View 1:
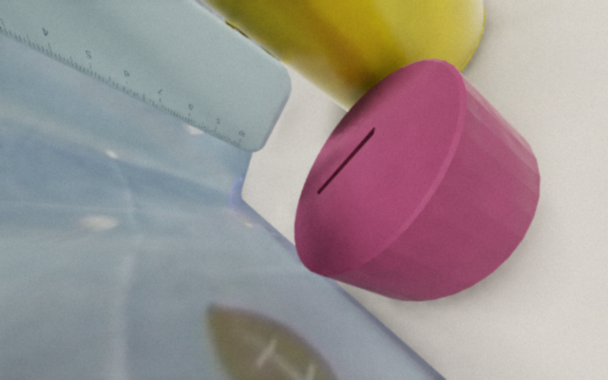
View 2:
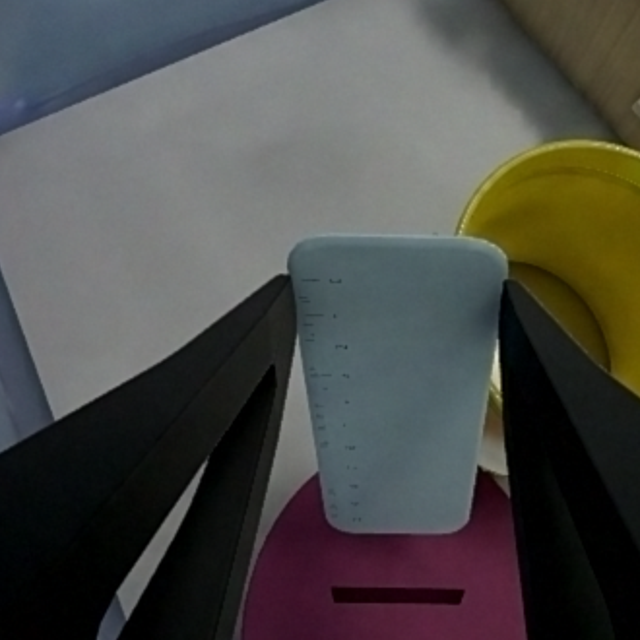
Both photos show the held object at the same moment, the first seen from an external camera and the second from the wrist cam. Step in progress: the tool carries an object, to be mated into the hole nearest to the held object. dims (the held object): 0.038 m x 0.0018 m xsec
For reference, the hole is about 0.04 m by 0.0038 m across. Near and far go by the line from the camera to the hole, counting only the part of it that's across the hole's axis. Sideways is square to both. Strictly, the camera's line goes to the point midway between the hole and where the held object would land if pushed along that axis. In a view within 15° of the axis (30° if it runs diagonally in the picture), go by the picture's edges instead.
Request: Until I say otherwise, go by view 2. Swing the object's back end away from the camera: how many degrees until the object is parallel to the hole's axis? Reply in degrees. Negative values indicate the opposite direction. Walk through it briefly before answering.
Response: Leading end at [397, 531]
50 mm back along its center line: [397, 444]
If it were straight, that would be at [394, 431]
The difference has a component of 13.1 px closer to the camera
At about 4.51 px/mm, that's 13.1 / 4.51 = 2.9 mm
Its back end leans asin(2.9 / 50) = 3° that way, so its leading end points farther from the camera
So: 3

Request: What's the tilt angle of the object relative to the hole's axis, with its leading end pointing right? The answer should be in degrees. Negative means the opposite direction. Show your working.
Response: Leading end at [397, 531]
50 mm back along its center line: [397, 444]
If it were straight, that would be at [394, 431]
The difference has a component of 2.9 px right
At about 4.38 px/mm, that's 2.9 / 4.38 = 0.7 mm
Its back end leans asin(0.7 / 50) = 1° that way, so its leading end points left
So: -1

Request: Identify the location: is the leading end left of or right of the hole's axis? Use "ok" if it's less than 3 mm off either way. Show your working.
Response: Leading end at [397, 531], hole at [397, 595]
Gap along the axis ≈ 33.1 mm
Pushed straight in, it lands at [399, 583]
Its miss has a component of 2.1 px right
Scale that way ≈ 3.37 px/mm
Offset = 2.1 / 3.37 = 0.6 mm
So: ok

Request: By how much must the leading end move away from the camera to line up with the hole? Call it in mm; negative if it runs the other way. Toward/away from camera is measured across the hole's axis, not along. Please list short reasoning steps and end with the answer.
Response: View 2: leading end at [397, 531], hole at [397, 595]
View 1: leading end at [276, 124], hole at [341, 166]
Let g be the gap along the axis, d the offset away from view 2's camera, and s the offset to the right in view 2
s ≈ 0.6 mm
In view 2 it looks 13.1 mm out along the axis: 0.31 g + 0.95 d = 13.1
In view 1 it looks 31.3 mm out along the axis: 0.91 g + 0.38 d - 0.13 s = 31.3
Solving: g = 33.3 mm, d = 2.9 mm
So: -2.9

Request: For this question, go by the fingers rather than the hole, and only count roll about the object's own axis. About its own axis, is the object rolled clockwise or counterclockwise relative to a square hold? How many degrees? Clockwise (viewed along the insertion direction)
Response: counterclockwise, 1 degree
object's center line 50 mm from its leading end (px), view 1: [126, 38]
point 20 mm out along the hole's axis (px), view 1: [303, 144]
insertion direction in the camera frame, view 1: [0.86, 0.42, 0.29]
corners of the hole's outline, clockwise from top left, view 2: [330, 586], [463, 588], [464, 605], [328, 602]
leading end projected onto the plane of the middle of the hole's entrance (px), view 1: [341, 162]
